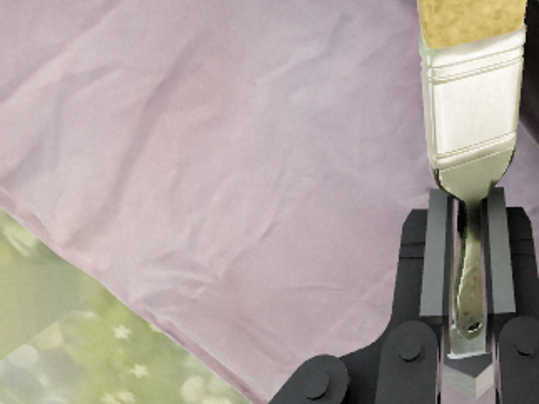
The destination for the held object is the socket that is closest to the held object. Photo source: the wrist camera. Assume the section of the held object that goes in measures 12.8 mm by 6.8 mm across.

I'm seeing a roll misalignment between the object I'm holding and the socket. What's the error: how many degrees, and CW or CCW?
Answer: 15° CCW
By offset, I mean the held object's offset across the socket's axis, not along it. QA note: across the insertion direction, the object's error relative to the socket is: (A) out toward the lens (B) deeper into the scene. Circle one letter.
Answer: B
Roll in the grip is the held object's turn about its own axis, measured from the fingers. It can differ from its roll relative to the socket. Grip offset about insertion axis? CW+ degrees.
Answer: -22°
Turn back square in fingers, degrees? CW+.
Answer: +22°
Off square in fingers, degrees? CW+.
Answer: -22°
